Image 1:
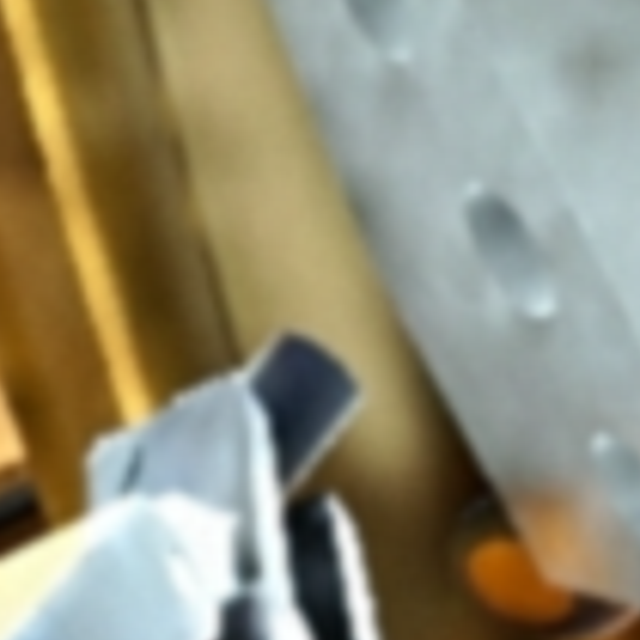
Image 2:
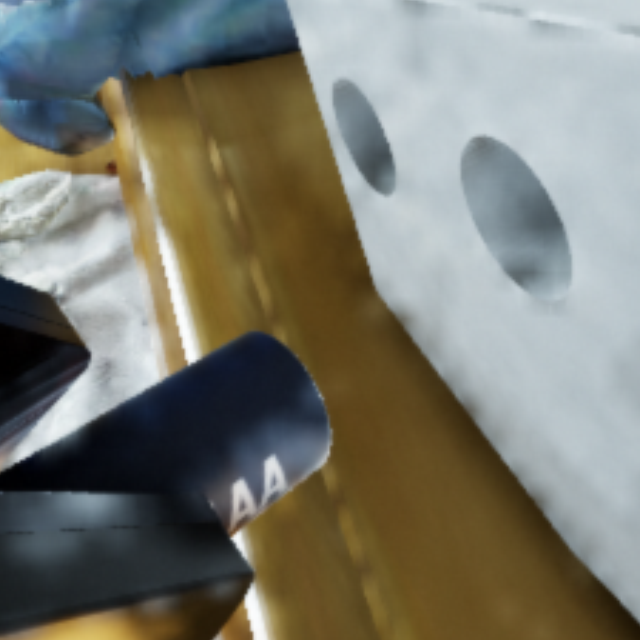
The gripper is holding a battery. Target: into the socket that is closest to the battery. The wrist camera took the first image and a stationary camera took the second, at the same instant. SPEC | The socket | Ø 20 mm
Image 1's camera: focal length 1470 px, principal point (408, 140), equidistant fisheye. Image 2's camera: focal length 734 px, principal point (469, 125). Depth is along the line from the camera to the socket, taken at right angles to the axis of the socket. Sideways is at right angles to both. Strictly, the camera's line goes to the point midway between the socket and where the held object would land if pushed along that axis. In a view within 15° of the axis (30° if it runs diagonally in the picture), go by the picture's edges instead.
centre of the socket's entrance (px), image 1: (508, 251)
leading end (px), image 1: (321, 364)
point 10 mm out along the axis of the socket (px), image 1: (447, 286)
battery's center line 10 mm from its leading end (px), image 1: (275, 421)
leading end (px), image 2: (284, 396)
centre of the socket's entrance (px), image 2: (511, 219)
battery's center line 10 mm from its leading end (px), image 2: (189, 460)
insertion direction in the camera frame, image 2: [0.82, -0.37, 0.44]
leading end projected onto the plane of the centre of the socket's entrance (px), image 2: (524, 257)
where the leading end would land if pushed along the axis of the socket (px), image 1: (498, 260)

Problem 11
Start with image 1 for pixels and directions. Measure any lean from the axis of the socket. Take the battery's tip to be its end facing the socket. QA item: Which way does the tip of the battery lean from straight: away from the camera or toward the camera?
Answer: The tip leans 7° away from the camera.

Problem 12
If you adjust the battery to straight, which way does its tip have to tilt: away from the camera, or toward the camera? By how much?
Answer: Toward the camera, 7 degrees

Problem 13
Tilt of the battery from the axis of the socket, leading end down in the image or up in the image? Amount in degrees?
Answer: up, 20 deg

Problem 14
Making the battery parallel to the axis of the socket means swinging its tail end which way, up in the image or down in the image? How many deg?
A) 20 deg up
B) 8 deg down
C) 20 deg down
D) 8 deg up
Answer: A

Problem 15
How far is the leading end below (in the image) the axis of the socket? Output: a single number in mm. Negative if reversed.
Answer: 0

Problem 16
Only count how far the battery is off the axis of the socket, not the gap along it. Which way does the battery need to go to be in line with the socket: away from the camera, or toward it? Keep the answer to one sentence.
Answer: It needs to go toward the camera.

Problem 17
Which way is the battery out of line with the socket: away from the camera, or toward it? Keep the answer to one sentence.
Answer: It is out of line away from the camera.
